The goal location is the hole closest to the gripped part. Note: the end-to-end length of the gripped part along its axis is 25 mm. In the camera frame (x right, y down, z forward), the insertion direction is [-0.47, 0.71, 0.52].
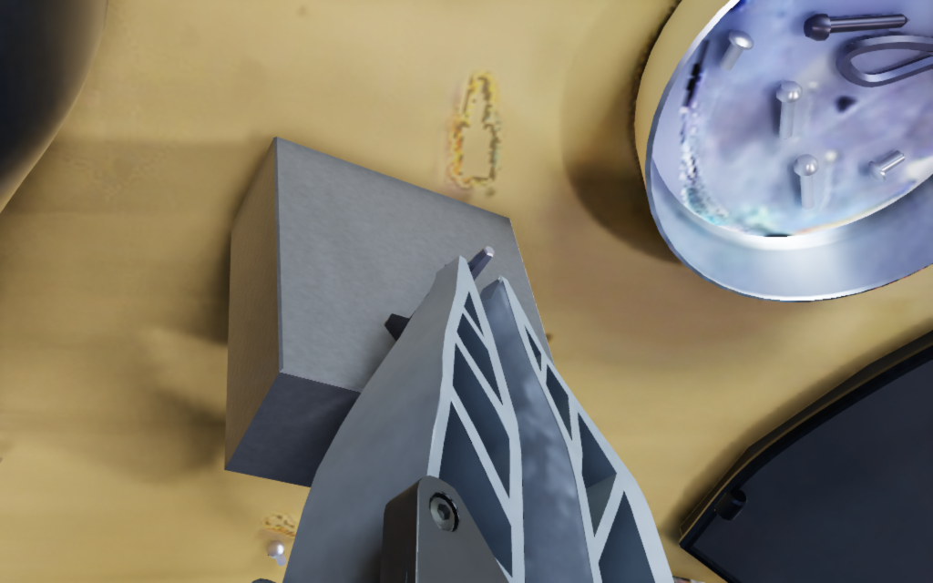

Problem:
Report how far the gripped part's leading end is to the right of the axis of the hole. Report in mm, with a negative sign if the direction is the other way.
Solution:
2.6

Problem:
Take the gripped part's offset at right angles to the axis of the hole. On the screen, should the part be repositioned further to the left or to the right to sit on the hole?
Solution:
It should be repositioned further to the left.

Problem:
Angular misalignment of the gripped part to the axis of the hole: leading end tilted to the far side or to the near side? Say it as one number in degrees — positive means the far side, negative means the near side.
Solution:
9

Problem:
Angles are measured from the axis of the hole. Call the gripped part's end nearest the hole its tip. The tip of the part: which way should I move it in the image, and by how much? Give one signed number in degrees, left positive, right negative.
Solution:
-4°

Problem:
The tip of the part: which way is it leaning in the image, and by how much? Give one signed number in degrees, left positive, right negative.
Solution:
4°

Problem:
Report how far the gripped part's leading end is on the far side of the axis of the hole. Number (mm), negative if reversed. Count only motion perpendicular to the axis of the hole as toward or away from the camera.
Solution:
-3.0

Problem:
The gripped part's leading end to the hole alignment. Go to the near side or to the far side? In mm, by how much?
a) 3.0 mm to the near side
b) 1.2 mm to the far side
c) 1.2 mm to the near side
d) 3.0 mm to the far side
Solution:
d
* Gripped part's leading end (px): (417, 337)
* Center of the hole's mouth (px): (404, 330)
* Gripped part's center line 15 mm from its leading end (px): (458, 285)
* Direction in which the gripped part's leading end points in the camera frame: [-0.47, 0.60, 0.65]
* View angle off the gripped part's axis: 46°
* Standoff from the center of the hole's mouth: 2.4 mm
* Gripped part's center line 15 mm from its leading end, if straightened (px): (458, 274)
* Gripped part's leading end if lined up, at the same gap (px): (410, 320)
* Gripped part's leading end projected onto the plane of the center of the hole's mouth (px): (411, 346)
